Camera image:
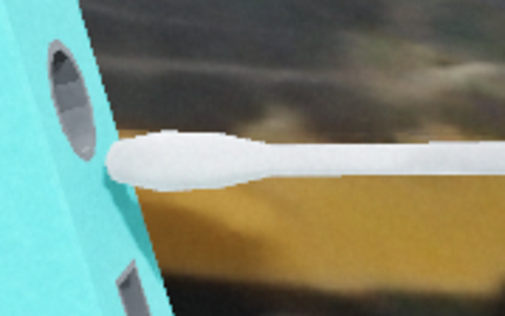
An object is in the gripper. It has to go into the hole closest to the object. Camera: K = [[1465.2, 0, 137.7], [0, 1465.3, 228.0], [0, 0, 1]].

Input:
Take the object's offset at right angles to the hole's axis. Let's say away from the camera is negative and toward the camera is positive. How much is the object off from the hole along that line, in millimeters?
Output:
-3.0 mm
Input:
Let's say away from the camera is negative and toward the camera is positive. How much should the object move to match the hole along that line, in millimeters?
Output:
+3.0 mm
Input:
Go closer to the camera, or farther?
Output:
Closer.
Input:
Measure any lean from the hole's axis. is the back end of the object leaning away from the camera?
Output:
no
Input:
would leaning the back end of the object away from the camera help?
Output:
yes
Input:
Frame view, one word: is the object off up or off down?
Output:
down
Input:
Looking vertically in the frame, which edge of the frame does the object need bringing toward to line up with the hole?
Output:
The top edge
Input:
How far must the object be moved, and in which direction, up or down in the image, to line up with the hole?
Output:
5.7 mm up
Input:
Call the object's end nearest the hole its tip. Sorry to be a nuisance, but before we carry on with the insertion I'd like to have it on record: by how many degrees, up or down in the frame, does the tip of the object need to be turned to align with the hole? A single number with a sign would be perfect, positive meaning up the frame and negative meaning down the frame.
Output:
-12°
